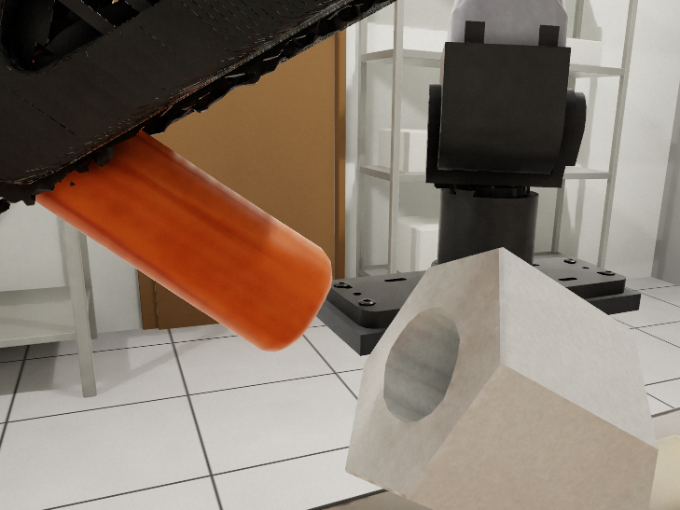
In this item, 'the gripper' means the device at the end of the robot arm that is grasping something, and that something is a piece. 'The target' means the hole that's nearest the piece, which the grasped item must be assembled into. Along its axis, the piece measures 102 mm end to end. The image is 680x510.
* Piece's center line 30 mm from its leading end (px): (151, 206)
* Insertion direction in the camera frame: [0.80, 0.46, 0.38]
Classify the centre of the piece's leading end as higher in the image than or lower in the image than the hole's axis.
Lower
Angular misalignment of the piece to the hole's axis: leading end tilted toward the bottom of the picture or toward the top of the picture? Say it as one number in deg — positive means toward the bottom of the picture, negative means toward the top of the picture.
6.1
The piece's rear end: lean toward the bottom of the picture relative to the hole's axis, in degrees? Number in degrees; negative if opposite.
-6.1
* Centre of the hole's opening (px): (418, 363)
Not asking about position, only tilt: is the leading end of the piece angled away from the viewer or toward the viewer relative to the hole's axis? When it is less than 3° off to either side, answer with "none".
none
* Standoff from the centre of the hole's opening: 23.3 mm
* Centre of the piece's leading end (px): (309, 310)
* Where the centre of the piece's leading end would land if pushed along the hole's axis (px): (417, 366)
